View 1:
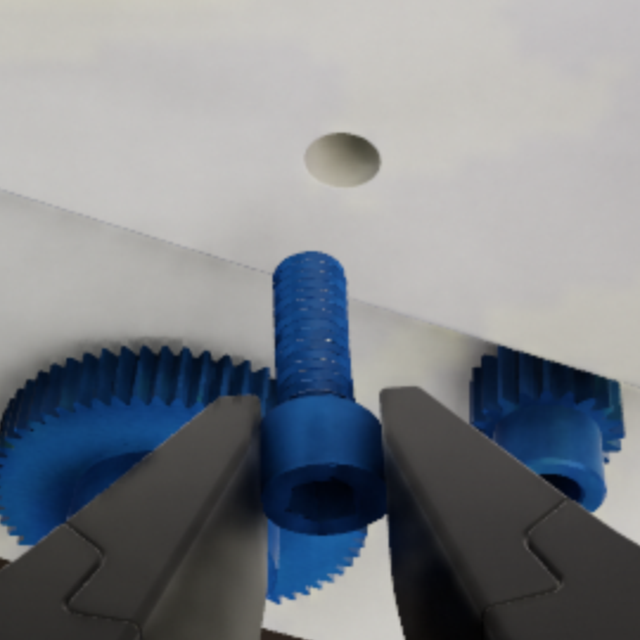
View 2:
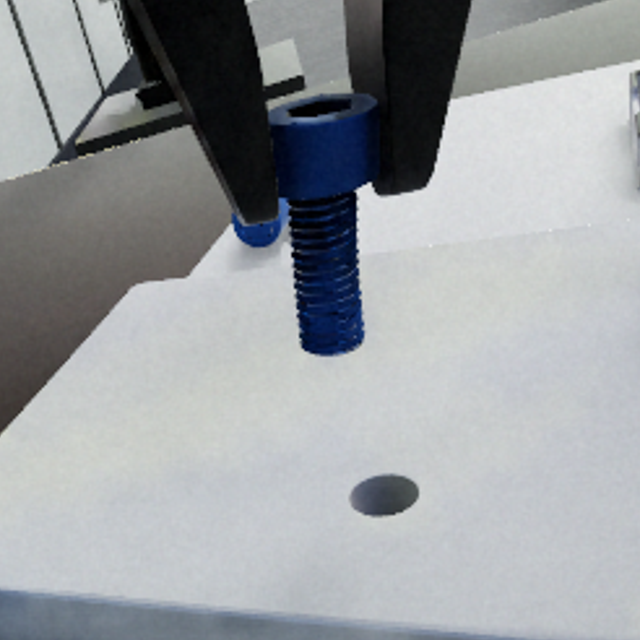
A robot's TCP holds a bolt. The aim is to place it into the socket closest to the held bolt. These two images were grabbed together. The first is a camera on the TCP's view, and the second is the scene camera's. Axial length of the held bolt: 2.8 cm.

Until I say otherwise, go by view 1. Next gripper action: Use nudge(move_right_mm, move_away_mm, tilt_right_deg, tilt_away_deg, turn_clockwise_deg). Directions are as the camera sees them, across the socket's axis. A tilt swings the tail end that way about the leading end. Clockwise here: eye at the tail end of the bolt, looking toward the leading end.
nudge(2.5, 3.7, -7, 0, 0)
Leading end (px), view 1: [309, 276]
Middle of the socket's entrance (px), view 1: [342, 161]
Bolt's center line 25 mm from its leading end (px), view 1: [322, 475]
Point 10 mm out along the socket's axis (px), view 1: [337, 222]
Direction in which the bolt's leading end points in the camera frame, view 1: [-0.02, -0.72, 0.69]
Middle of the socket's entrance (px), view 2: [383, 494]
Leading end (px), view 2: [332, 343]
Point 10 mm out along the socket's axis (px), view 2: [371, 432]
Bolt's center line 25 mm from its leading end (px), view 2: [318, 137]
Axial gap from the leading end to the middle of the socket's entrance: 21.6 mm
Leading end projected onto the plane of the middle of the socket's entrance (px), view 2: [360, 481]
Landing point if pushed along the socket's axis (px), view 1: [322, 137]
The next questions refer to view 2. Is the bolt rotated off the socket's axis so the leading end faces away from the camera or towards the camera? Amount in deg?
0°
